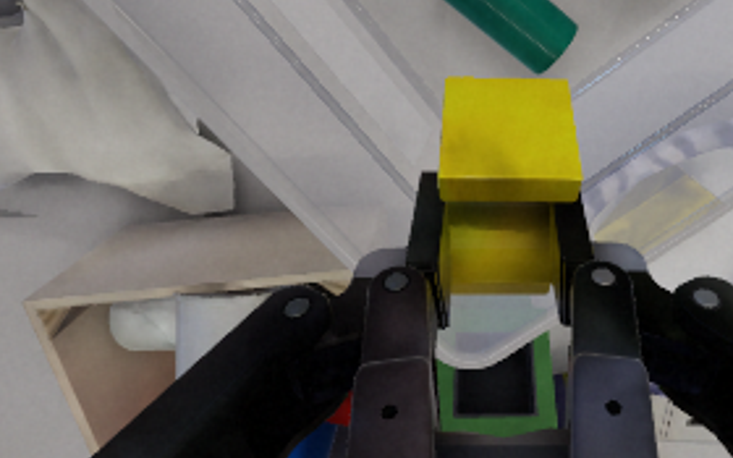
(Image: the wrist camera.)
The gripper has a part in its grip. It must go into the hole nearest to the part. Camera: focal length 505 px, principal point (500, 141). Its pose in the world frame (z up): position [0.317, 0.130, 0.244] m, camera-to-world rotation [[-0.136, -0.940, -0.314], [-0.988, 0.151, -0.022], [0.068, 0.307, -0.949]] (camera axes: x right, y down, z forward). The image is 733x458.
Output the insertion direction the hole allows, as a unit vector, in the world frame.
[-0.86, 0.14, -0.48]
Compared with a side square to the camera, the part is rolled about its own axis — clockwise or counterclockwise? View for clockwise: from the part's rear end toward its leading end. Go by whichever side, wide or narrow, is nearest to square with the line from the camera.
counterclockwise
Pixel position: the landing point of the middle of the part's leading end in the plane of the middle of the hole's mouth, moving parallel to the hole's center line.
(487, 348)
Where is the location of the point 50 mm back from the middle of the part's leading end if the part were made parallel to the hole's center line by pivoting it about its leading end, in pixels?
(509, 136)
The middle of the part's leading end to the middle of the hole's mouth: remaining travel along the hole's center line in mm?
Can't tell exactly at this size: probably 67 to 91 mm. A closer look would help.
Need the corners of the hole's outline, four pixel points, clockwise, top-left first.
(458, 335), (529, 335), (534, 413), (456, 414)
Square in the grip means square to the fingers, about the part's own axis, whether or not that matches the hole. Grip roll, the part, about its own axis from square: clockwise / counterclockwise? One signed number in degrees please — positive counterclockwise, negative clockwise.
0
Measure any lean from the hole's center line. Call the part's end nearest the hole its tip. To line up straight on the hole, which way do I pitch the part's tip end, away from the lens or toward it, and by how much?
Toward the lens, 4°
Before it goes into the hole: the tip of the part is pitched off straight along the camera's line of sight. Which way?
Away from the lens
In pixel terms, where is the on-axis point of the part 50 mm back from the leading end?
(506, 147)
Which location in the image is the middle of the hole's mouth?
(494, 372)
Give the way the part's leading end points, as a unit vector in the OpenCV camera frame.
[-0.05, 0.63, 0.77]
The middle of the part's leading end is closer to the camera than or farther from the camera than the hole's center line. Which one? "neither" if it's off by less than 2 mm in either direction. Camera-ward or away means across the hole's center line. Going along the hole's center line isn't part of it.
farther
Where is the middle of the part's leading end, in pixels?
(497, 249)
